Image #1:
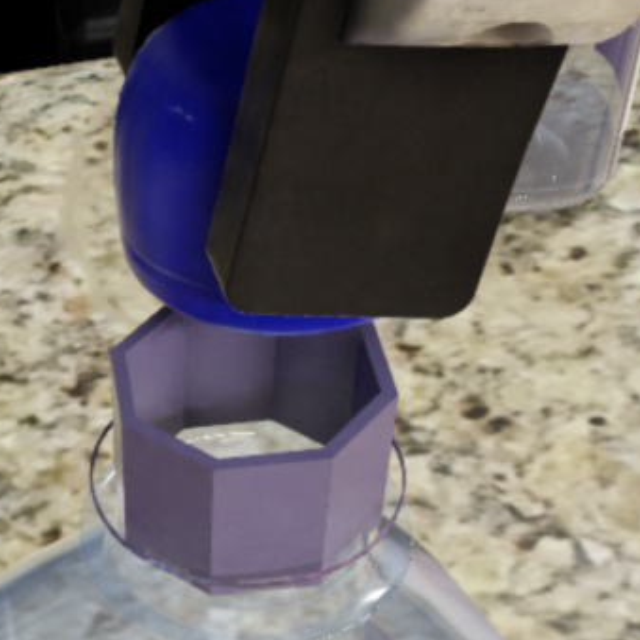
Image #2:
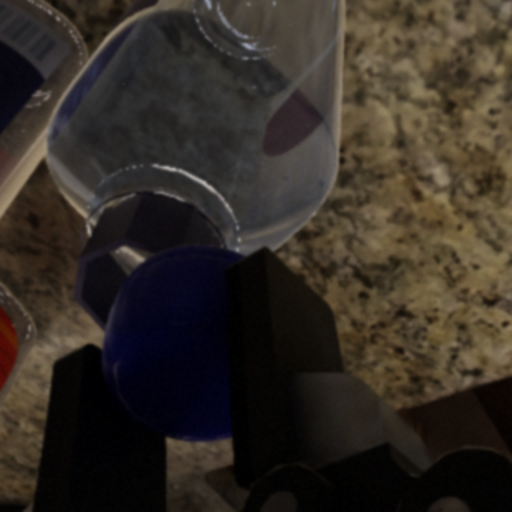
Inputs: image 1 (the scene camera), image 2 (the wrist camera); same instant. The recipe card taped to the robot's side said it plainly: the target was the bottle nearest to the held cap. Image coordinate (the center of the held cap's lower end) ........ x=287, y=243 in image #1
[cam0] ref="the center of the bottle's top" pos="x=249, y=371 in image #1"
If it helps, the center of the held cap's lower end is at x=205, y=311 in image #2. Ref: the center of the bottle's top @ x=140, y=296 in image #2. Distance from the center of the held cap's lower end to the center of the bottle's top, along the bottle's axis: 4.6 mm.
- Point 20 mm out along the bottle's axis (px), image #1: x=257, y=188
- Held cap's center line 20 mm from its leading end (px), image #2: x=190, y=388
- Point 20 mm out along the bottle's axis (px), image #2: x=112, y=371
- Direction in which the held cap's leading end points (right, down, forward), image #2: [0.04, -0.60, 0.80]
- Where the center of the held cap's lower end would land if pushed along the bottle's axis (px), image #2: x=209, y=295
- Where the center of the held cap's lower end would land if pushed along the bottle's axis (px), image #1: x=285, y=282
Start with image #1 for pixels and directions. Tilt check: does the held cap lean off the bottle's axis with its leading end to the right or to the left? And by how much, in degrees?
Right, 2°
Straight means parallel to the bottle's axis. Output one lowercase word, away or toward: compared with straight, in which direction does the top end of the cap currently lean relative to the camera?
away
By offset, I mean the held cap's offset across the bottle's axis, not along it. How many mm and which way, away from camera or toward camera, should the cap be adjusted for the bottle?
13.2 mm toward the camera.
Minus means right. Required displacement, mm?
2.9 mm
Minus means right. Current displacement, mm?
-2.9 mm
